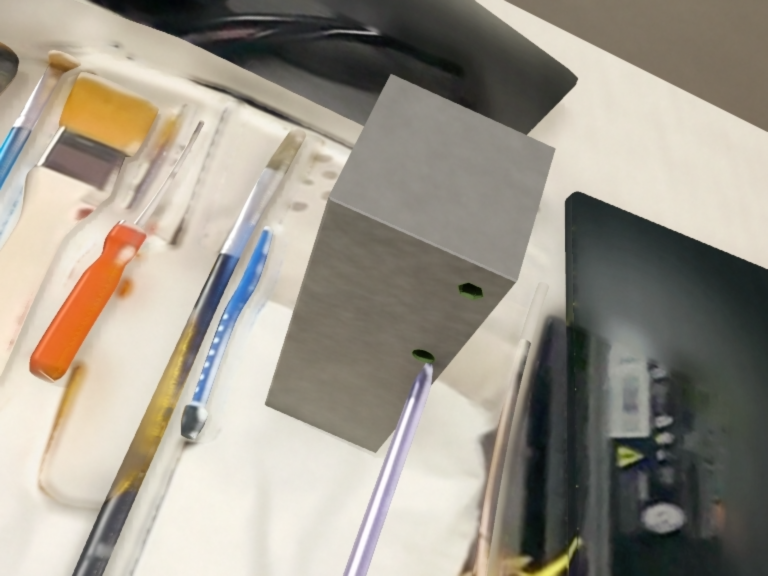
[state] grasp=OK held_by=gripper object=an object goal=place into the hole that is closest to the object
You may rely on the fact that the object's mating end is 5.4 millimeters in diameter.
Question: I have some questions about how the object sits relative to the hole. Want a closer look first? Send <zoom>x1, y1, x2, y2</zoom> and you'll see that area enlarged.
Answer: <zoom>370, 340, 490, 460</zoom>
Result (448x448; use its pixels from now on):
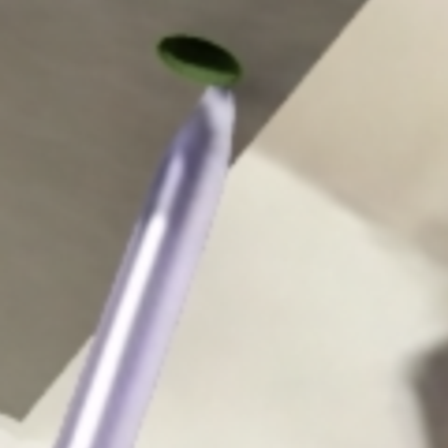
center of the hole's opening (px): x=199, y=60
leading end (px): x=221, y=93
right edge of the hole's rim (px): x=241, y=75
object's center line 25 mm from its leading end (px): x=118, y=382
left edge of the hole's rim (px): x=157, y=45
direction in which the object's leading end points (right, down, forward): [0.33, -0.78, 0.53]
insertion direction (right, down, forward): [0.32, -0.78, 0.53]
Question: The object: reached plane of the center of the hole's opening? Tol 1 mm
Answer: yes
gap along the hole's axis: 0.1 mm
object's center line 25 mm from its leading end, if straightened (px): x=121, y=383
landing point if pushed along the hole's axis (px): x=221, y=92
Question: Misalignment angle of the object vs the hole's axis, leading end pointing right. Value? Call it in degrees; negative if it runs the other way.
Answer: 1
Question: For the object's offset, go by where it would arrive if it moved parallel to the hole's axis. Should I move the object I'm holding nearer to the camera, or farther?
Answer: I should move it nearer.
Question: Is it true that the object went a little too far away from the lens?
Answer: Yes
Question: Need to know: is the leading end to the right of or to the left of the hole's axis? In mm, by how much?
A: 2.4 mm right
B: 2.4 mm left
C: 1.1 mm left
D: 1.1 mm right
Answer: A
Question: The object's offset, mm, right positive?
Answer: 2.4 mm
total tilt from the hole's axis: 1°
